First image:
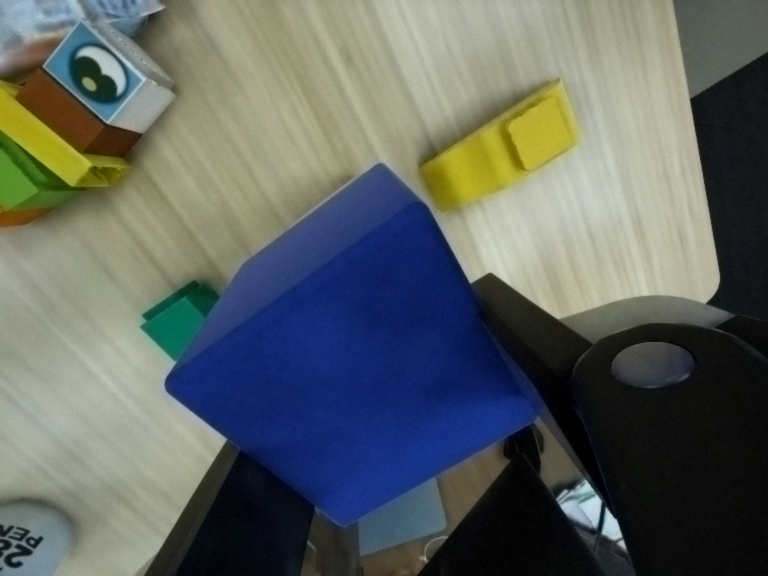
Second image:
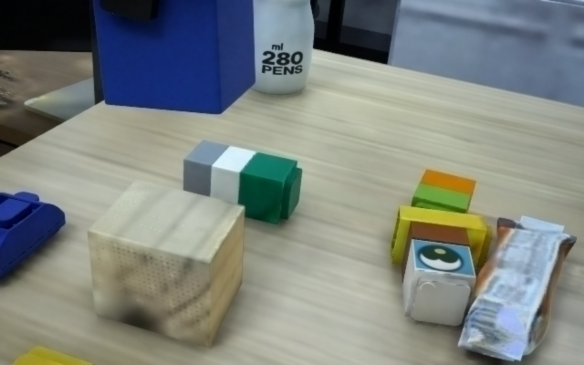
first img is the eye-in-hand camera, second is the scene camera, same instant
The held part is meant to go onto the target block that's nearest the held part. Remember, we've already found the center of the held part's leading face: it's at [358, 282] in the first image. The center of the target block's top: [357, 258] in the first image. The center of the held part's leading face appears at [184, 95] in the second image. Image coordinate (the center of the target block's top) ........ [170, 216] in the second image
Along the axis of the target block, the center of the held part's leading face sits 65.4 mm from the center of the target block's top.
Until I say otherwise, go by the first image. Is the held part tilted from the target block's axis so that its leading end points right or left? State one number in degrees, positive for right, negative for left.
0
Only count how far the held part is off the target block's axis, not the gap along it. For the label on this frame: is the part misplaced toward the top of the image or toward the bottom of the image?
Top
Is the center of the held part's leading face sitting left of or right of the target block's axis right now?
Left
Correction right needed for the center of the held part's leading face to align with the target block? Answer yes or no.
Yes
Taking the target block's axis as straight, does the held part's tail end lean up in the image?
No
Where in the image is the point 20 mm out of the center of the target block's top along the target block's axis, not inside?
[359, 267]
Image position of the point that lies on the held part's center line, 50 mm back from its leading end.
[374, 395]
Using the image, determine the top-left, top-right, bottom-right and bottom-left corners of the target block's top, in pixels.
[274, 233], [367, 171], [433, 280], [348, 333]
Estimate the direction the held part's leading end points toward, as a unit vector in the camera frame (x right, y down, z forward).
[-0.13, -0.43, 0.90]
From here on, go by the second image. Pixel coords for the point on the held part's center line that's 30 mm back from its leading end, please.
[179, 26]
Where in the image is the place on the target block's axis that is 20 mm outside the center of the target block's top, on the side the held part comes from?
[170, 181]
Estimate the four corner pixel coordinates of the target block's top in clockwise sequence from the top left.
[80, 228], [137, 178], [251, 205], [209, 263]
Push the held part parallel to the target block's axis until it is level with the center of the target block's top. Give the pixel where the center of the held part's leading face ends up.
[181, 220]
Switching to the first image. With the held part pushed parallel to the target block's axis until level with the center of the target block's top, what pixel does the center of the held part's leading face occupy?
[352, 246]
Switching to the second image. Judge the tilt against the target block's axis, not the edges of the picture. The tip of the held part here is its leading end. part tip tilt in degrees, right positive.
5
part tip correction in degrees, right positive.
-5
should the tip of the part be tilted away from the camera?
yes
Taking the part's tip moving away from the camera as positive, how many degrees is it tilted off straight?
-7°
